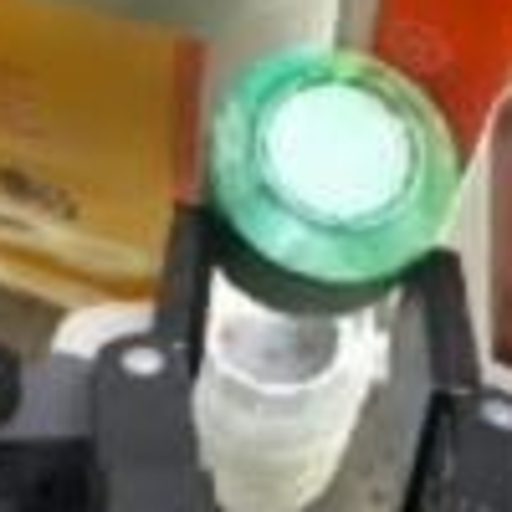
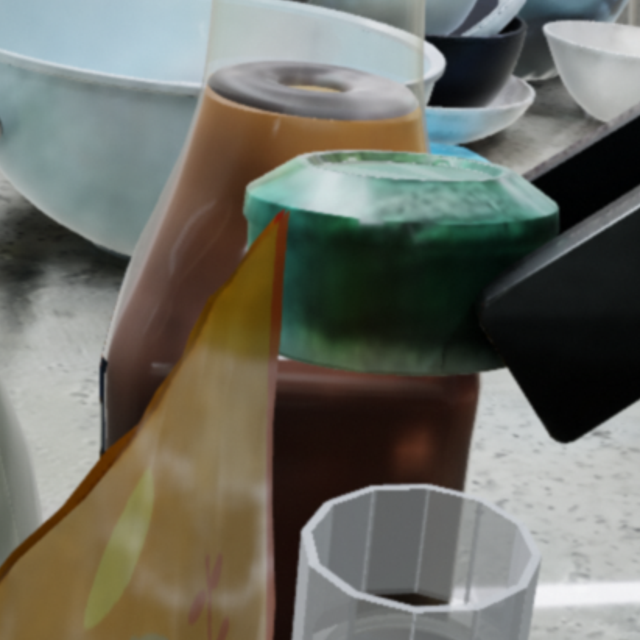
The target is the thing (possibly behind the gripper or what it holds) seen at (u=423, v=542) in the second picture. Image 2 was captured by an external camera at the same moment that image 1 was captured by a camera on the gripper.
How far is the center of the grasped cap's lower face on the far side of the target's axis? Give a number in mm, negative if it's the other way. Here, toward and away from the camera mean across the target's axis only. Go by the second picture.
1.4

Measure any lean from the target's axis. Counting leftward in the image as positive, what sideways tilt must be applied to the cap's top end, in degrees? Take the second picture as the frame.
-4°

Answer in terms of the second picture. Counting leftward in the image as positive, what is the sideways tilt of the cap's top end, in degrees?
4°

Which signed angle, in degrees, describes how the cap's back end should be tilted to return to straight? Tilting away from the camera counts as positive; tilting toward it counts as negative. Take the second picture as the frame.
-7°

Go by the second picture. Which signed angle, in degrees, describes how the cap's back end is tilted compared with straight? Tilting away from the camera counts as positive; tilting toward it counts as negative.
+7°

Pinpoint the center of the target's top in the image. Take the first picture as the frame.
(284, 302)

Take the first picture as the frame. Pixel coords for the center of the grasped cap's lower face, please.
(311, 207)

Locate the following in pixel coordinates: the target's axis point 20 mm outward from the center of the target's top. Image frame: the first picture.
(290, 264)

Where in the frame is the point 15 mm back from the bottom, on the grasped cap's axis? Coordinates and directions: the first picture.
(330, 168)

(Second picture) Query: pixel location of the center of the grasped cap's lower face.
(397, 336)

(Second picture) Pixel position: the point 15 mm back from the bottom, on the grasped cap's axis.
(402, 225)

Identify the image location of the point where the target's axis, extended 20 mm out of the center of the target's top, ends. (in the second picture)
(438, 415)

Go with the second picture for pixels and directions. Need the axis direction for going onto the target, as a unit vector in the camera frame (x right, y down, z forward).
[-0.14, 0.92, 0.35]

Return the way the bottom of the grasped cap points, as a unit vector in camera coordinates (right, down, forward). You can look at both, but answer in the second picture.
[-0.07, 0.97, 0.24]

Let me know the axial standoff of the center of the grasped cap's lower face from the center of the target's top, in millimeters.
30.1

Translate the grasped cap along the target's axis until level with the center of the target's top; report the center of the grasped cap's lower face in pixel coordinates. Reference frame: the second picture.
(376, 532)

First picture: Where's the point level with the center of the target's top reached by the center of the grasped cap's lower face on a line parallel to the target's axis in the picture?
(300, 270)

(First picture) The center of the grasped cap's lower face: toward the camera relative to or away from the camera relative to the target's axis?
Away

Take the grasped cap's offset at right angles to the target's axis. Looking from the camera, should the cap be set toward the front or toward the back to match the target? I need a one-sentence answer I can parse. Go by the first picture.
It should be set toward the front.
